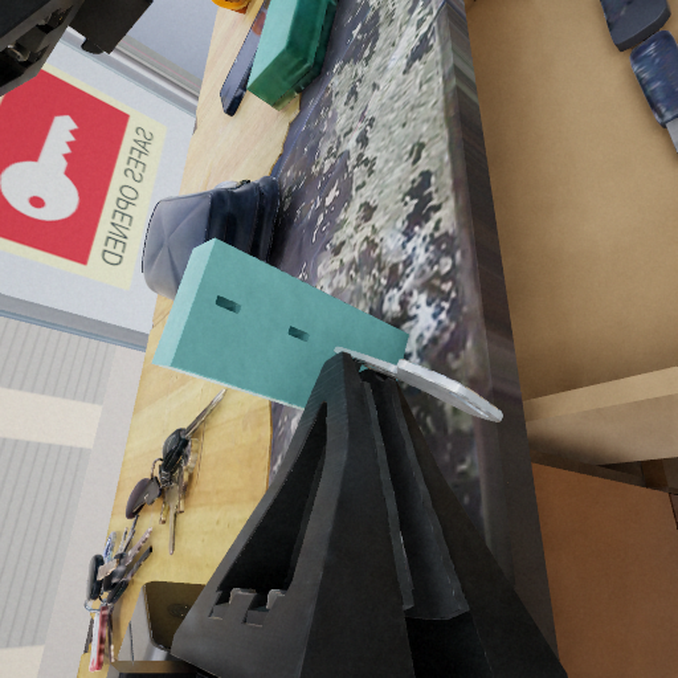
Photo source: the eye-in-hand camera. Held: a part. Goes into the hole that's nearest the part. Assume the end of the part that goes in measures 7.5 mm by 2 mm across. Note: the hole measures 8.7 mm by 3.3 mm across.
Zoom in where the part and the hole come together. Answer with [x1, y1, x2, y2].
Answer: [260, 270, 430, 440]
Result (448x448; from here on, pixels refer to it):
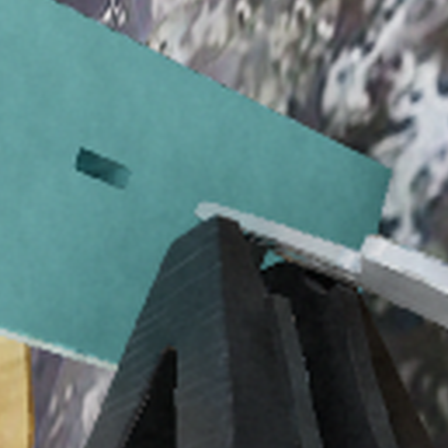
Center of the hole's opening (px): (103, 169)
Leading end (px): (203, 213)
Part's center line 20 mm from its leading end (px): (293, 246)
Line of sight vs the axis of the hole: 31°
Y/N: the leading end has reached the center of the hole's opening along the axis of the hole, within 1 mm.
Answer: No
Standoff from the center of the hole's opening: 24.4 mm
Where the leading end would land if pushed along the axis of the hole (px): (100, 210)
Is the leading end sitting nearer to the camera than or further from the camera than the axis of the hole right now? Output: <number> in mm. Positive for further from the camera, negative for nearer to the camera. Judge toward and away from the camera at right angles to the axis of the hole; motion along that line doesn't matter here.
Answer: -0.5
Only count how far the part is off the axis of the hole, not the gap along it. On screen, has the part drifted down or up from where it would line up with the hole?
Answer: Down
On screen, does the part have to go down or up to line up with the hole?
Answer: Up
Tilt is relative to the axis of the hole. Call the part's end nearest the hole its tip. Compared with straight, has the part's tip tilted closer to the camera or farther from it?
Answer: Farther from the camera.
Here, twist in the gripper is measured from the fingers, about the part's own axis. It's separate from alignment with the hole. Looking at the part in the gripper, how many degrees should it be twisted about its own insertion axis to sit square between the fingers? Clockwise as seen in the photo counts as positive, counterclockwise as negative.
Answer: -11°
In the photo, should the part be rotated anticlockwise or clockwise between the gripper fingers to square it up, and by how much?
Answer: It should be rotated 11° anticlockwise between the fingers.
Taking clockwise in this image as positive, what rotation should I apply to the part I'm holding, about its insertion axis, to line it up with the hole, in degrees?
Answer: -9°
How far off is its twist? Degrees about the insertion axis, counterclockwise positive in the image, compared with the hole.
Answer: -9
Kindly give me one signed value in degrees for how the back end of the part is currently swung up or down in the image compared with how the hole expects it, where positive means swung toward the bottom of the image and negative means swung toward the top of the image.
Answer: +9°
